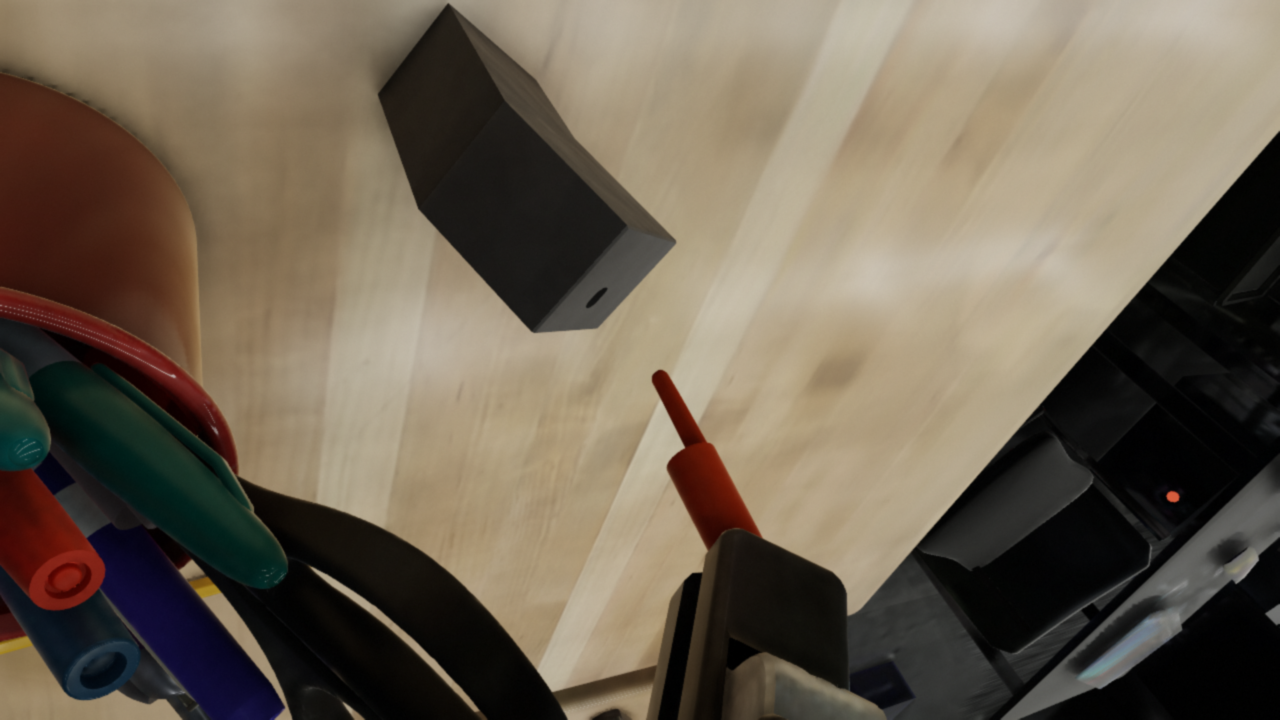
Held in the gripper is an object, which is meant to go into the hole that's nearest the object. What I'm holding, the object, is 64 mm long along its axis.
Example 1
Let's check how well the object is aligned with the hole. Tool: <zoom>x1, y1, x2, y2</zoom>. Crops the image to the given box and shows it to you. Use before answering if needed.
<zoom>540, 230, 800, 490</zoom>
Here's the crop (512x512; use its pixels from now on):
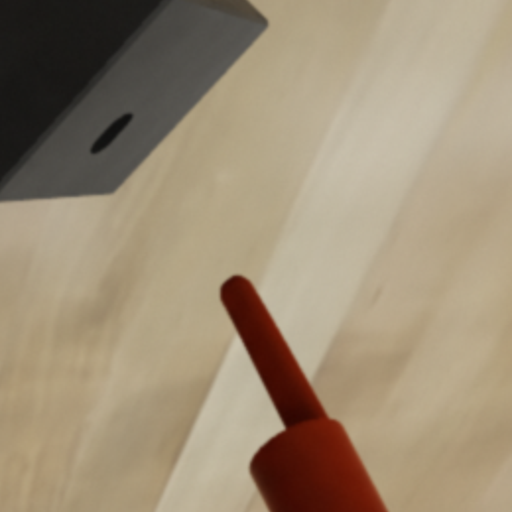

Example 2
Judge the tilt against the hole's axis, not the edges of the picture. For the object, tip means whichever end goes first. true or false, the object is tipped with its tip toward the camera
false

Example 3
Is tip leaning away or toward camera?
away

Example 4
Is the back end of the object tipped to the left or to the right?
left

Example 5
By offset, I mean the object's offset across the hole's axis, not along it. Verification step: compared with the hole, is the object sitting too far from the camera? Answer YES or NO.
NO

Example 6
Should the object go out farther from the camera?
Yes
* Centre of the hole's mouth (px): (111, 133)
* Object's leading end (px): (231, 281)
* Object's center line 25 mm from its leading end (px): (336, 479)
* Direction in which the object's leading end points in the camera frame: [-0.38, -0.72, 0.58]
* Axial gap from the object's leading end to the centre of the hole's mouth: 22.0 mm
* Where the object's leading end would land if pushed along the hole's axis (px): (87, 130)
